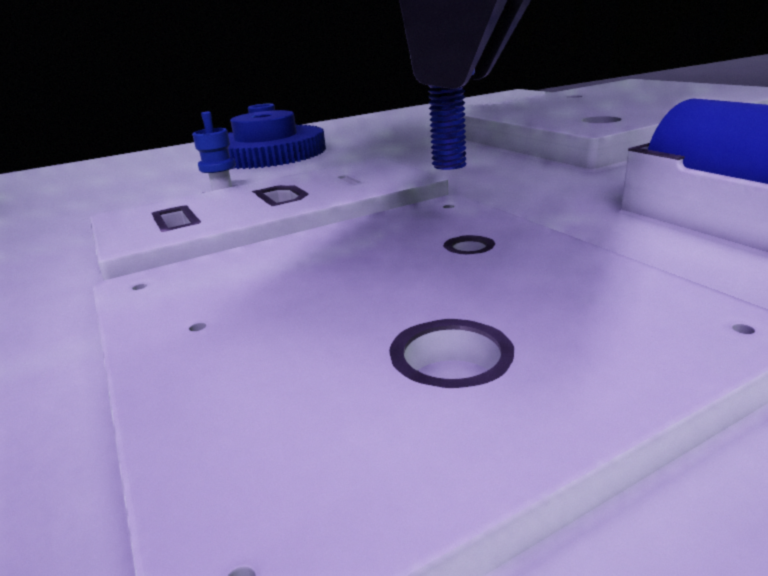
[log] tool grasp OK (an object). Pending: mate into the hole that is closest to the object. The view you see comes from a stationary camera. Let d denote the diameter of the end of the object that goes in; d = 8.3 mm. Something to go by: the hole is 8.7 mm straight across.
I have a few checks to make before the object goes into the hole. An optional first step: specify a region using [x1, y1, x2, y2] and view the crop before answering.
[310, 0, 600, 290]
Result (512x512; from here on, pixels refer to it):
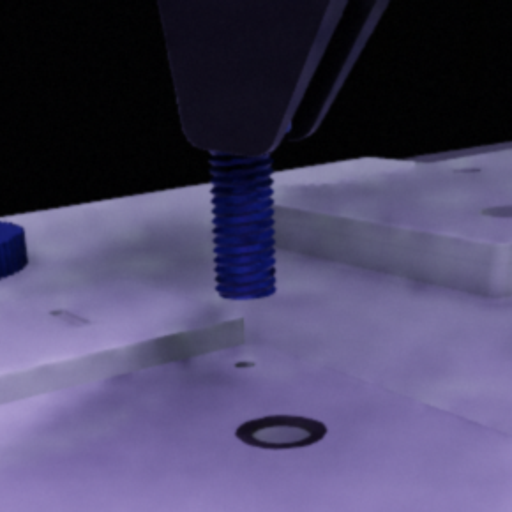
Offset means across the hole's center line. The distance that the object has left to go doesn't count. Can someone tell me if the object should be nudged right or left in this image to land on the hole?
It should be nudged right.
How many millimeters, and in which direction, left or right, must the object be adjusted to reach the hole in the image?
4.6 mm, right
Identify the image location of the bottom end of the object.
(245, 292)
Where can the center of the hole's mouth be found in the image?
(281, 431)
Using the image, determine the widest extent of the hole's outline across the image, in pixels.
61 px
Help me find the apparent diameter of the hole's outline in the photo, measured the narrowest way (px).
23 px
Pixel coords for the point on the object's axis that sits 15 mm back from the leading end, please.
(241, 177)
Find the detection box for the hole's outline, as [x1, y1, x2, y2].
[250, 420, 311, 443]
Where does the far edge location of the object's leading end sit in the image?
(246, 284)
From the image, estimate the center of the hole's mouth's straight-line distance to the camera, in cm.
14.2 cm
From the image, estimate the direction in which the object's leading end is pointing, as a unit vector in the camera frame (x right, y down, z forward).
[0.09, 0.89, 0.45]
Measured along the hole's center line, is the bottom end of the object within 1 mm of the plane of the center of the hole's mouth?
No
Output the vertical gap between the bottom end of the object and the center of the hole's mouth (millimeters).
20.3 mm
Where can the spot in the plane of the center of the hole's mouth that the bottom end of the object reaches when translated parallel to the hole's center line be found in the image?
(248, 429)
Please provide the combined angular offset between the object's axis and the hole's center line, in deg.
1 deg
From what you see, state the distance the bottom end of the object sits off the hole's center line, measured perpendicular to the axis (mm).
4.8 mm
